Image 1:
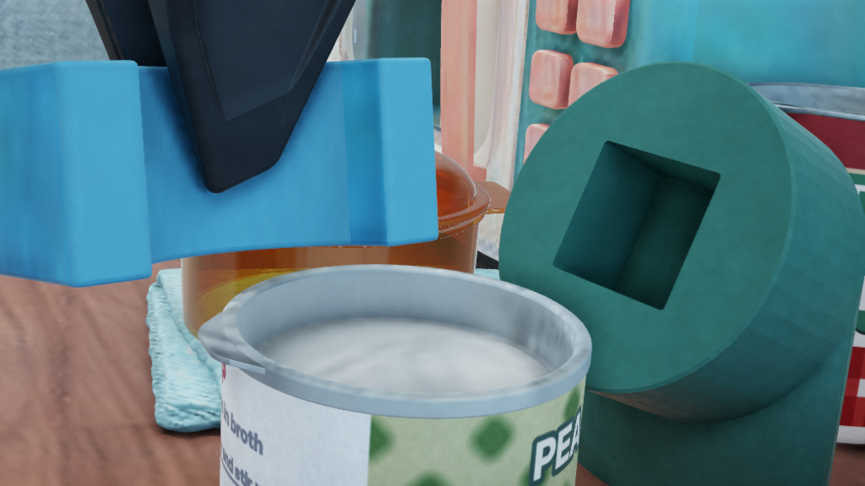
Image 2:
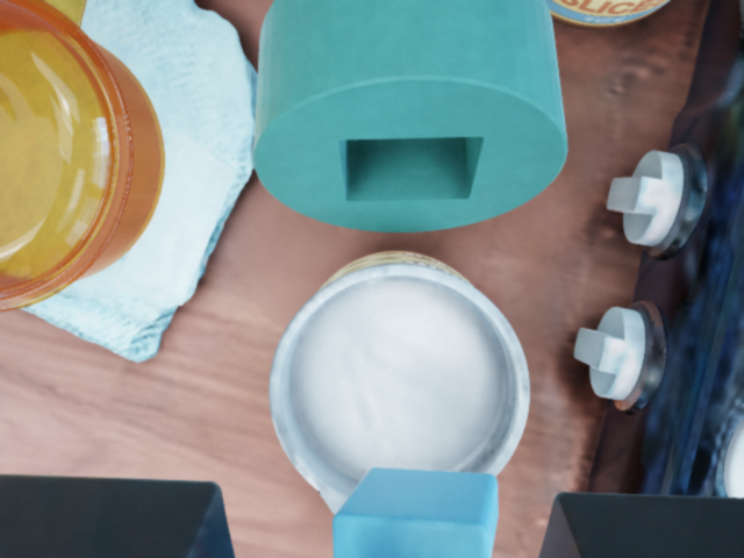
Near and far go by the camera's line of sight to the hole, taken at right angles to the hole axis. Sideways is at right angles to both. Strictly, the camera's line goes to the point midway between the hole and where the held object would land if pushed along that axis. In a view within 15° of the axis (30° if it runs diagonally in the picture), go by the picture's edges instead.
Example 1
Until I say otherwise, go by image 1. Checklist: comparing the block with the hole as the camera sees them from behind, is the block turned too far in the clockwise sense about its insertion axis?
No
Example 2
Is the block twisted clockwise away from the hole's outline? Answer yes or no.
No
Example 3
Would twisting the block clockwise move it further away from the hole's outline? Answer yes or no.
No
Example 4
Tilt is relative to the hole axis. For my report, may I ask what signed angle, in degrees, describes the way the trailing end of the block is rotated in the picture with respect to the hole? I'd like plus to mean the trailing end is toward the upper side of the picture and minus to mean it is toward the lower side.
-23°
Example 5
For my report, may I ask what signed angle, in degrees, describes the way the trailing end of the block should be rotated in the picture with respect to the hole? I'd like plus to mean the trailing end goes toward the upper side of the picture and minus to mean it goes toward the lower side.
+23°
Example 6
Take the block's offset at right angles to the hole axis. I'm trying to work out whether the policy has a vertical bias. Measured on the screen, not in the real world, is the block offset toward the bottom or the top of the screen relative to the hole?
Bottom
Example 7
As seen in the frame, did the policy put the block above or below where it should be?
Below
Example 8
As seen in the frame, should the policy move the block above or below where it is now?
Above
